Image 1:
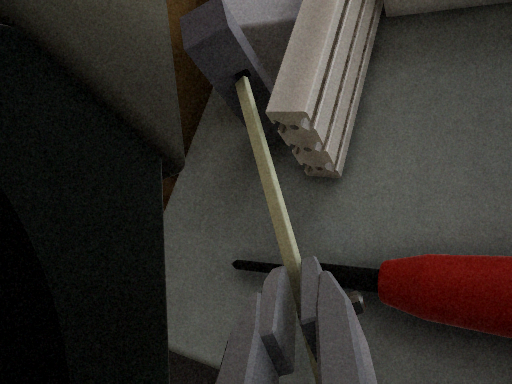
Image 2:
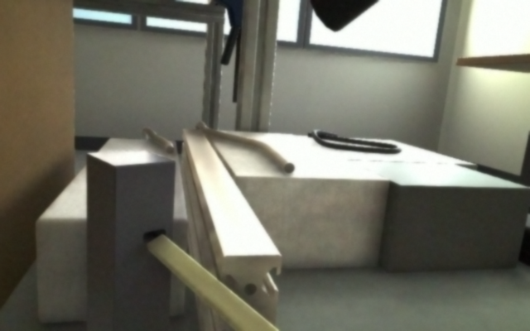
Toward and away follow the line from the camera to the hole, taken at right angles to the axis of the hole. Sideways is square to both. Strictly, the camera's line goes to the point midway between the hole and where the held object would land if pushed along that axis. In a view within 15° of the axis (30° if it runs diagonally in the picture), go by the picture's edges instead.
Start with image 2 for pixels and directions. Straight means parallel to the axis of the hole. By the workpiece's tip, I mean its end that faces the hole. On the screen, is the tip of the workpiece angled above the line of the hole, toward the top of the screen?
Yes
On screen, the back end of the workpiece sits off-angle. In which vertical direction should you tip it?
Up
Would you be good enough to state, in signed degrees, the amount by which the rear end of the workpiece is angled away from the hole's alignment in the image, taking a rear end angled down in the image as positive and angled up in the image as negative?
+5.1°
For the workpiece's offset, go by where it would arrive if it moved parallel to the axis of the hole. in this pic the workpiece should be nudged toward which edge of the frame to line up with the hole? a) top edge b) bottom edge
a
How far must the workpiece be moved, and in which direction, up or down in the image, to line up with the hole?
1 mm up
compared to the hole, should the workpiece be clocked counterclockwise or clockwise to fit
clockwise
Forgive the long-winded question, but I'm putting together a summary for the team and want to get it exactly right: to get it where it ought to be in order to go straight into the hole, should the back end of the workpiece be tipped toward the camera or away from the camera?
Toward
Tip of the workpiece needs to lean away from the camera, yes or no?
Yes
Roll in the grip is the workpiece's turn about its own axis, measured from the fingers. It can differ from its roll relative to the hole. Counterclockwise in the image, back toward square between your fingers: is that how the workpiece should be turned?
No
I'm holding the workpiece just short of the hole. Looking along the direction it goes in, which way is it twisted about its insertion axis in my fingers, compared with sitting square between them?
Counterclockwise
